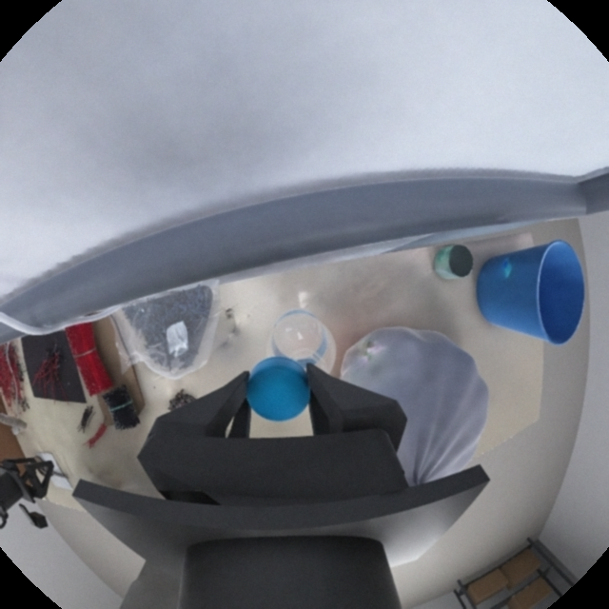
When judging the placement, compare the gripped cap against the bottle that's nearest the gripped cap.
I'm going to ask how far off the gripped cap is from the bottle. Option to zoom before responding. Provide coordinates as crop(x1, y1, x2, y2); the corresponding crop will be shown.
crop(190, 280, 350, 440)
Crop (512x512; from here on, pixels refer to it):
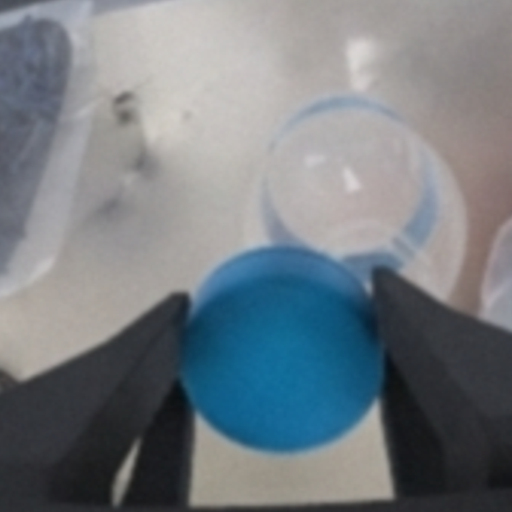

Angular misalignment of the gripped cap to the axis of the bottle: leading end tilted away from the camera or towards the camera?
towards

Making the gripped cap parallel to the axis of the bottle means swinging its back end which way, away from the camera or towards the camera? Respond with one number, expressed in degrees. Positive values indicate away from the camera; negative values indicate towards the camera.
-5.8

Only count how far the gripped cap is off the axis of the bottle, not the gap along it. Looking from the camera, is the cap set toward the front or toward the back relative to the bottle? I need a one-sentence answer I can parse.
It is set toward the front.
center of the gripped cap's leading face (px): (283, 333)
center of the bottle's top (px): (370, 305)
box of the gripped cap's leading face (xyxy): [188, 244, 379, 414]
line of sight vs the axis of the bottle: 18.7°
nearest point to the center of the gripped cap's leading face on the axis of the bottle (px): (382, 366)
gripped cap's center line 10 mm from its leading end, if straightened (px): (281, 354)
